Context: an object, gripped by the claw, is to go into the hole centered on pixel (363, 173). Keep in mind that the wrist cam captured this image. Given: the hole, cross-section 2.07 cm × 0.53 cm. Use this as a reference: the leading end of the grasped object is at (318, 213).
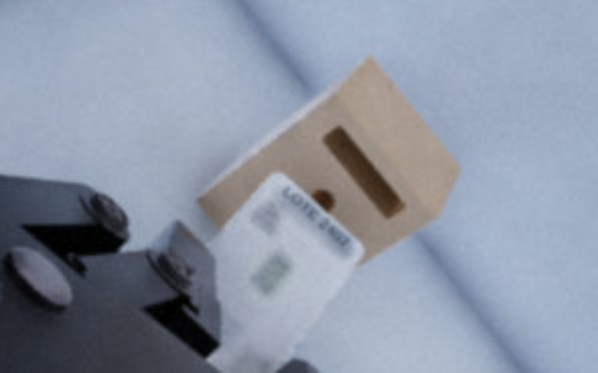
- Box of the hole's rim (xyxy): [320, 124, 407, 220]
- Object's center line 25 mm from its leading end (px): (231, 319)
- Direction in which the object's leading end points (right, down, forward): [0.55, -0.64, 0.55]
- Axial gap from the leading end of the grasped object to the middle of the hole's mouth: 28.1 mm
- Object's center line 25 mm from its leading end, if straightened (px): (262, 289)

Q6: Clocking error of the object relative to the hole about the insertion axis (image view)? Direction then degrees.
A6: CCW 10 deg

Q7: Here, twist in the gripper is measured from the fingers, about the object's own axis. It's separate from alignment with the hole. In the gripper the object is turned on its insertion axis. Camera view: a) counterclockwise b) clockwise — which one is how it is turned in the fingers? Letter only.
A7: a

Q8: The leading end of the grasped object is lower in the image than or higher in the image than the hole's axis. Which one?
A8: Higher

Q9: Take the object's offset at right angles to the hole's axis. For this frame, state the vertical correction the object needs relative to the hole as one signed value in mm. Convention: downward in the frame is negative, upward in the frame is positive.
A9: -5.2 mm

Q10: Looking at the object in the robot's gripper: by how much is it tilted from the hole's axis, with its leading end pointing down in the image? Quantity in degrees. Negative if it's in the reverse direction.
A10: -18

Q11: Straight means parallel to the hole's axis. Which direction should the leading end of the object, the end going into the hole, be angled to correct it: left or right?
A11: left

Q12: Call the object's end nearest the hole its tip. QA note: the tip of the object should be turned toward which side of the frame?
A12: Left
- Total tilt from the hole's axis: 23°
